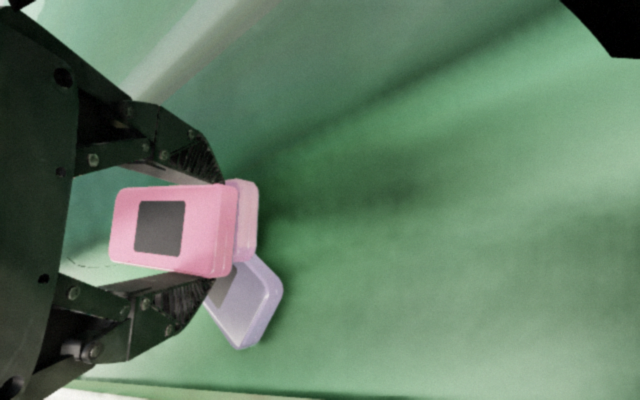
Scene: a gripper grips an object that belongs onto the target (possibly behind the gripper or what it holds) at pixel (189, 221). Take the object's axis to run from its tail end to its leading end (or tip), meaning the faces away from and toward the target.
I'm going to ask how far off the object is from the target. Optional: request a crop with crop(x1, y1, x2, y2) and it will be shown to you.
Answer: crop(110, 130, 330, 350)
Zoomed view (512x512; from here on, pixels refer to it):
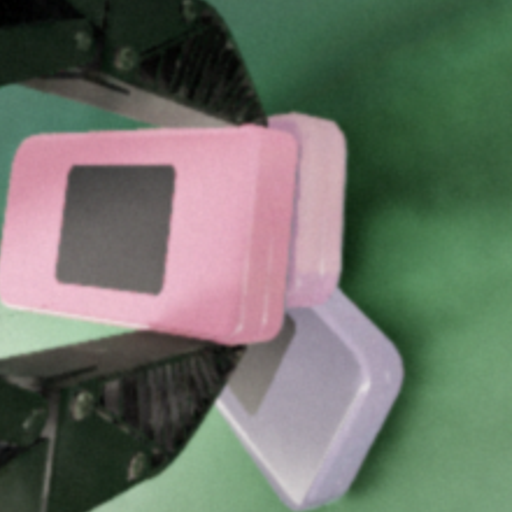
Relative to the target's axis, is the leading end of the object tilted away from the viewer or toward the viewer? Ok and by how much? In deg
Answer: Away, 7 deg
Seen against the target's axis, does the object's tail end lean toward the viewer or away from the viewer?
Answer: Toward
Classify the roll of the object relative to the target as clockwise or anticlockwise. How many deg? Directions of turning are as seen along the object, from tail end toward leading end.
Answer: Clockwise, 2 deg
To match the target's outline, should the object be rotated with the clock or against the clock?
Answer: against
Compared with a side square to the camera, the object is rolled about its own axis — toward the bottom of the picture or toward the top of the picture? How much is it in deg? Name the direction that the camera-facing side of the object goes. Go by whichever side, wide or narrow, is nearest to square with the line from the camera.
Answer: 0 deg
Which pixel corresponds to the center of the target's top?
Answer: (185, 212)
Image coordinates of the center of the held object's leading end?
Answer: (161, 228)
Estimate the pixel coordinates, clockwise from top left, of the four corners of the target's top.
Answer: (106, 141), (308, 108), (295, 310), (90, 292)
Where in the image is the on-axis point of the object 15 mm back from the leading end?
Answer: (113, 226)
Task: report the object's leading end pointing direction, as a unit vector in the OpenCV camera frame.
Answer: [0.47, 0.13, 0.87]
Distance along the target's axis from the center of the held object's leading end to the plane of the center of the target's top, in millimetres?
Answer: 9 mm
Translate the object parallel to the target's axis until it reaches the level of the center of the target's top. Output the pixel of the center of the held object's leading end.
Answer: (188, 230)
